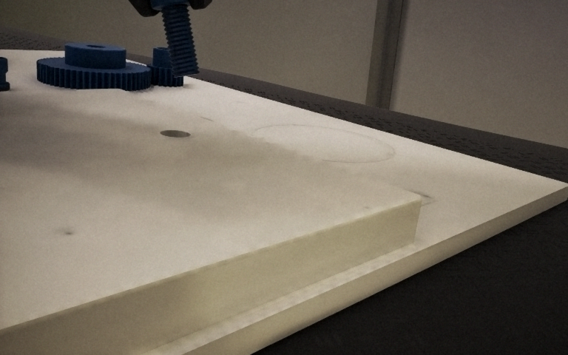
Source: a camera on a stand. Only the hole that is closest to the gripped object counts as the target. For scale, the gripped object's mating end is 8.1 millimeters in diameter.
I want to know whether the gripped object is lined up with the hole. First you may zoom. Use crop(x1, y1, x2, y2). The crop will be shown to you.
crop(100, 0, 290, 190)
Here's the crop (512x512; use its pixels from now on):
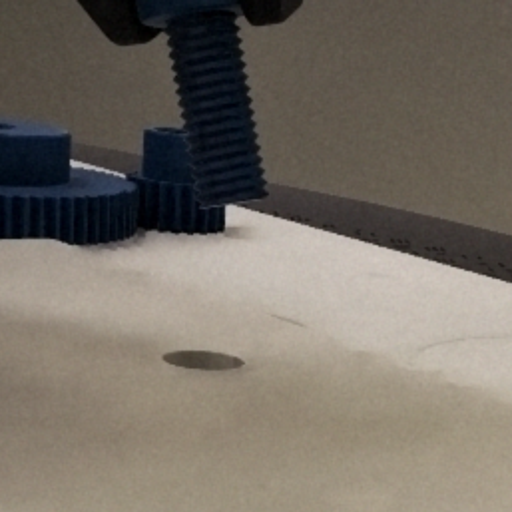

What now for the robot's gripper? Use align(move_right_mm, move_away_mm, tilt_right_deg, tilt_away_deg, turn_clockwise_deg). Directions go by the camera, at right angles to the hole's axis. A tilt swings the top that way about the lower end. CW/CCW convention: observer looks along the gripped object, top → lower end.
align(-2.4, -0.1, 14, -9, 0)

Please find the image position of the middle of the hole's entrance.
[203, 359]

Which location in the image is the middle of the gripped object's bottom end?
[233, 203]

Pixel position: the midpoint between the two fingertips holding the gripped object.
[203, 29]

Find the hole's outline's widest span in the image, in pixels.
80

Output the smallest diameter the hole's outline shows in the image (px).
19

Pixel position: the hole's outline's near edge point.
[202, 368]

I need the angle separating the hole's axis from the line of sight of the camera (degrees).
76.3

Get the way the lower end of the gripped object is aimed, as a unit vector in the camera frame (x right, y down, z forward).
[0.15, 0.97, 0.18]

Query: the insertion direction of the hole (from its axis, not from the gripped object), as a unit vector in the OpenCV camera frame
[-0.11, 0.95, 0.30]

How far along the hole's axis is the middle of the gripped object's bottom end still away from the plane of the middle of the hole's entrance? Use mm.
18 mm

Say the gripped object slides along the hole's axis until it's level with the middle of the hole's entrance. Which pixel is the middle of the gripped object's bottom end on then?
[224, 360]
